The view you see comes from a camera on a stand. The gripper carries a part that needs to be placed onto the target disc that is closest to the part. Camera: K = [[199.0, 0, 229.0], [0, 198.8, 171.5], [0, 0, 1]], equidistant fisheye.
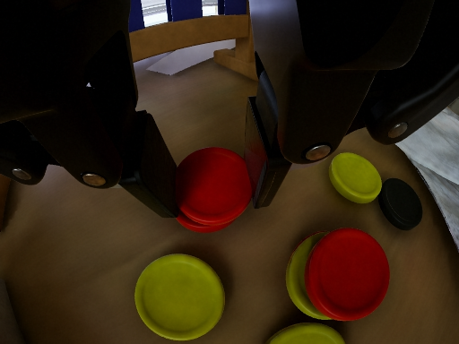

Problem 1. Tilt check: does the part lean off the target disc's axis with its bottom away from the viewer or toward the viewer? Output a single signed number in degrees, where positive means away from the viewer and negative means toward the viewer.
16

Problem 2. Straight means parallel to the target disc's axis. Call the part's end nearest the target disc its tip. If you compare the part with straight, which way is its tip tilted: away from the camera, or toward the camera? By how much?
Away from the camera, 16 degrees

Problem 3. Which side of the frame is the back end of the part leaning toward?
Left

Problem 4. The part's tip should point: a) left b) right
a

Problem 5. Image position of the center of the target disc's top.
(205, 193)

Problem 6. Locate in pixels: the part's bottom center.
(213, 186)

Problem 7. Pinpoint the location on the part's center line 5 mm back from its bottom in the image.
(212, 182)

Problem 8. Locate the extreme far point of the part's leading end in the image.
(207, 153)

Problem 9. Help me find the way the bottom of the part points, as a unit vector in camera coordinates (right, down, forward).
[0.01, 0.42, 0.91]

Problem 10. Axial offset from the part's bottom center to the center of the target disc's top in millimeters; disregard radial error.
4 mm

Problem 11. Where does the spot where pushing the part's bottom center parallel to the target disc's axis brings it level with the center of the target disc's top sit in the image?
(214, 192)
